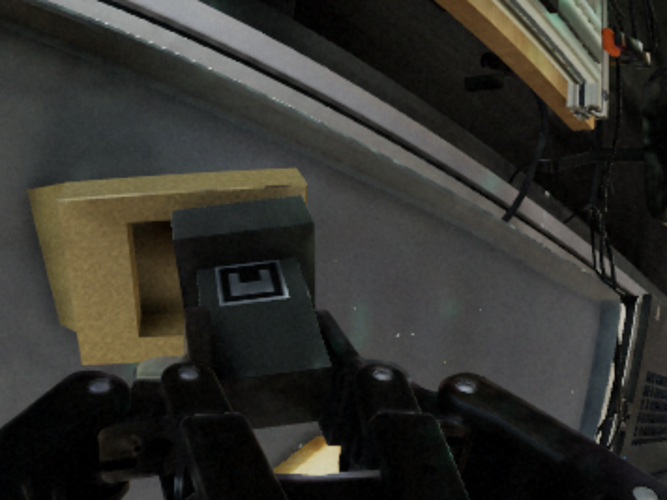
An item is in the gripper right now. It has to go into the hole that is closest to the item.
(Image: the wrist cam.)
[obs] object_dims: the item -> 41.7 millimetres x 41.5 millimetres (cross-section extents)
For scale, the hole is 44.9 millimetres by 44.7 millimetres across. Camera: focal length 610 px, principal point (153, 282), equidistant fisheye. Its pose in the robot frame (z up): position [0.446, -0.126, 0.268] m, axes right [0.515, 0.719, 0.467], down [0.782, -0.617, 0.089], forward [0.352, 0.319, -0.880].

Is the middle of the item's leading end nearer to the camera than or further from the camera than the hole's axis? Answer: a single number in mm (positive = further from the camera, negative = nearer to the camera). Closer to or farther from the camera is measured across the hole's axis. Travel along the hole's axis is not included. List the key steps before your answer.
Leading end at (242, 257), hole at (196, 279)
Gap along the axis ≈ 6.6 mm
Pushed straight in, it lands at (240, 249)
Its miss has a component of 23.3 px nearer to the camera
Scale that way ≈ 2.65 px/mm
Offset = 23.3 / 2.65 = 8.8 mm
Answer: -8.8

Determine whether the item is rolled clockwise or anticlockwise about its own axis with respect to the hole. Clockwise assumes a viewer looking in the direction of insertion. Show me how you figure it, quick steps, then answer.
Across its leading end, its midline runs from (180, 265) to (304, 249)
Matched to the hole, that would run from (180, 261) to (304, 253)
So it's rolled about 4° anticlockwise
Answer: Anticlockwise

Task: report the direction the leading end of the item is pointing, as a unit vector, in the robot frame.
[-0.14, 0.62, -0.77]

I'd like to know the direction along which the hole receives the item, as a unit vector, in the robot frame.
[0.00, 0.58, -0.81]

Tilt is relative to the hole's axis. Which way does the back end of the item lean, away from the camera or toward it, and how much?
Away from the camera, 8 degrees.

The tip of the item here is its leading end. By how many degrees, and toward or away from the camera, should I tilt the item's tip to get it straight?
8 degrees, away from the camera.

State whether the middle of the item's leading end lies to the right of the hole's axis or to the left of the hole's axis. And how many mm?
Right, 16.5 mm

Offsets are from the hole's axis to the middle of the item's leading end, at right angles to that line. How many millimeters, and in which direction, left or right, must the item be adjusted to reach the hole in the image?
16.5 mm, left

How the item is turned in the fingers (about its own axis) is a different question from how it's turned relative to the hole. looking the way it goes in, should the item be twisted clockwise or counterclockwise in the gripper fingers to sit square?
clockwise

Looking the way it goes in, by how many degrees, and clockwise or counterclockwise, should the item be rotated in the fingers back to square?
It should be rotated 10° clockwise back to square.

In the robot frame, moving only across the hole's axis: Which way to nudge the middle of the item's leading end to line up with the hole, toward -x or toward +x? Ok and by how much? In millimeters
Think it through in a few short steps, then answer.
Move to the right ≈ -16.5 mm, along [0.36, 0.76, 0.54]
Move further from the camera ≈ 8.8 mm, along [0.93, -0.30, -0.21]
x: -16.5 × 0.36 + 8.8 × 0.93 = 2.2 mm
Answer: +x, 2.2 mm
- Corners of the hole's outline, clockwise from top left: (126, 222), (259, 214), (260, 331), (138, 338)
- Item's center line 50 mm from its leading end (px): (262, 356)
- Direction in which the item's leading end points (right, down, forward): [0.02, -0.56, 0.83]
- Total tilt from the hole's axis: 8°
